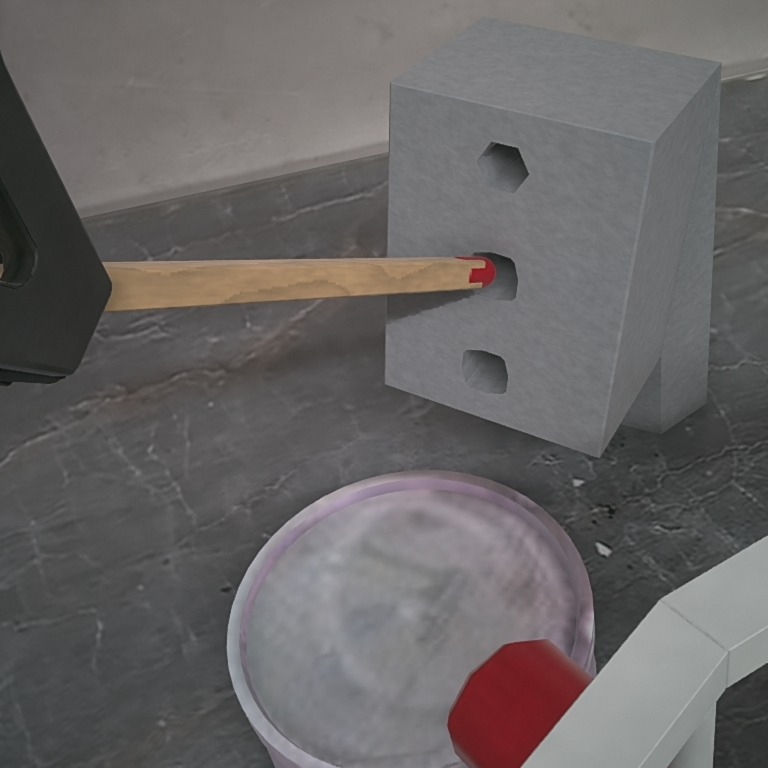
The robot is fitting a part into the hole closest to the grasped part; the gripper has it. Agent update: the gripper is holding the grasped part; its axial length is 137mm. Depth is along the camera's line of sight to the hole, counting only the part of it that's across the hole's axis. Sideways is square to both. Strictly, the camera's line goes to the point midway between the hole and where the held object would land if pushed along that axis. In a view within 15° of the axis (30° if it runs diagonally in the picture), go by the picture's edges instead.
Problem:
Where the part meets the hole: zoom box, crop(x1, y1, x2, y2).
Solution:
crop(390, 200, 580, 390)
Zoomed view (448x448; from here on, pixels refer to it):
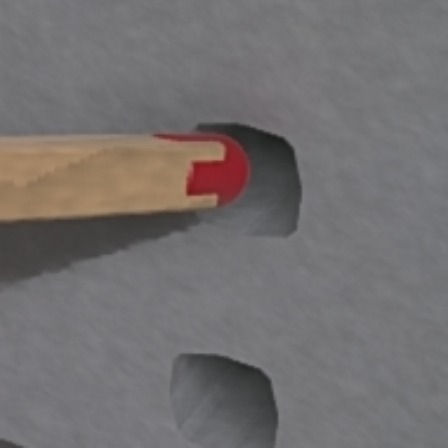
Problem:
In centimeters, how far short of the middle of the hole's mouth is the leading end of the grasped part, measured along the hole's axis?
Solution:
0.2 cm
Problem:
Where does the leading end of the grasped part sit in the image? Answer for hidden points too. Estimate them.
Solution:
[230, 169]
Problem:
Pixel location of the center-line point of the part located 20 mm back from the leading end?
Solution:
[123, 174]
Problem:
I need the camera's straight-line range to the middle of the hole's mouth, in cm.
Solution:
25.7 cm
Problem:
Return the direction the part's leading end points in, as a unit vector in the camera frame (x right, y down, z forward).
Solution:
[0.56, -0.10, 0.82]
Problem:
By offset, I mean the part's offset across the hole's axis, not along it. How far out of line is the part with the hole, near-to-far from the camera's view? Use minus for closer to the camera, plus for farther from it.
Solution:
-1 mm
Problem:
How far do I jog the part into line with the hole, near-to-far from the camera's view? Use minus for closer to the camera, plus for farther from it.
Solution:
+1 mm
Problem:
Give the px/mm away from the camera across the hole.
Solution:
8.1
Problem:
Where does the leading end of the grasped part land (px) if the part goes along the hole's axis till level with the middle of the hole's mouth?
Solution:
[236, 163]
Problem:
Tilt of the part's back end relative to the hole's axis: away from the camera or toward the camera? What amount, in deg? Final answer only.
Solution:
toward, 16°
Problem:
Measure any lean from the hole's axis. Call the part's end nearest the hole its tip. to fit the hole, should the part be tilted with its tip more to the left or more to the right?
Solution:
left
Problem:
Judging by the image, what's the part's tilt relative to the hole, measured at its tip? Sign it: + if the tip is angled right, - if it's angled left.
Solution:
20°
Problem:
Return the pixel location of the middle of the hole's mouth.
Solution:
[243, 180]
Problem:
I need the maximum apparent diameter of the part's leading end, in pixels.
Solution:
60 px
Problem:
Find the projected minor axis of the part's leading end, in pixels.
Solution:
52 px
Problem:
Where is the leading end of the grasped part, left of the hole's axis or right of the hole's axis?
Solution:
left
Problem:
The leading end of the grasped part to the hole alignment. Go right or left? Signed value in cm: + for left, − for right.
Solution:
-0.2
